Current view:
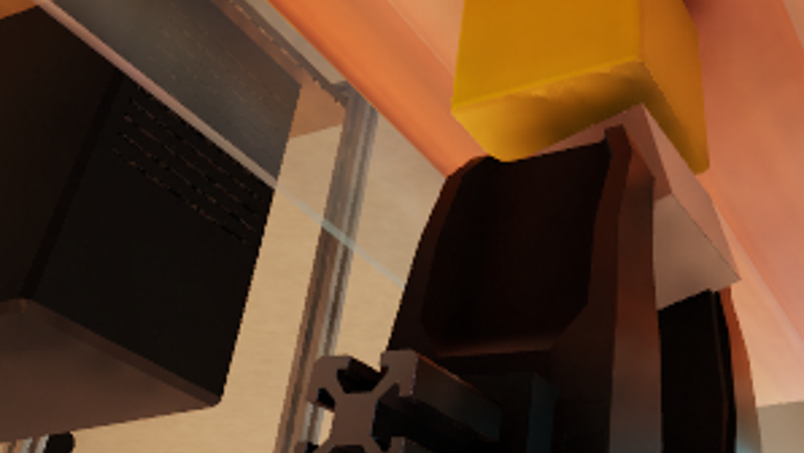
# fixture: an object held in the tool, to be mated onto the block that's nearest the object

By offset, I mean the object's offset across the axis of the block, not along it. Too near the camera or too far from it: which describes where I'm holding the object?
Too far from it.
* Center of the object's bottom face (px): (587, 194)
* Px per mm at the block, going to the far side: 3.9
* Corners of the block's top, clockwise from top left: (444, 112), (642, 59), (713, 174), (537, 213)
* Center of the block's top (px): (584, 144)
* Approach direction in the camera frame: [0.01, -0.76, 0.65]
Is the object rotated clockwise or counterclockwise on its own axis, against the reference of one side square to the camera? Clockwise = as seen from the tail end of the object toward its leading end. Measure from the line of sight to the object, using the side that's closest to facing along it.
Counterclockwise
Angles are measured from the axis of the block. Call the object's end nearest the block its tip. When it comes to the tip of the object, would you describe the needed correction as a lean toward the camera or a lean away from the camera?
Toward
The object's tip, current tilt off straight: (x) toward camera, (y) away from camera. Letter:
y
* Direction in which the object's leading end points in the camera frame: [-0.22, -0.72, 0.66]
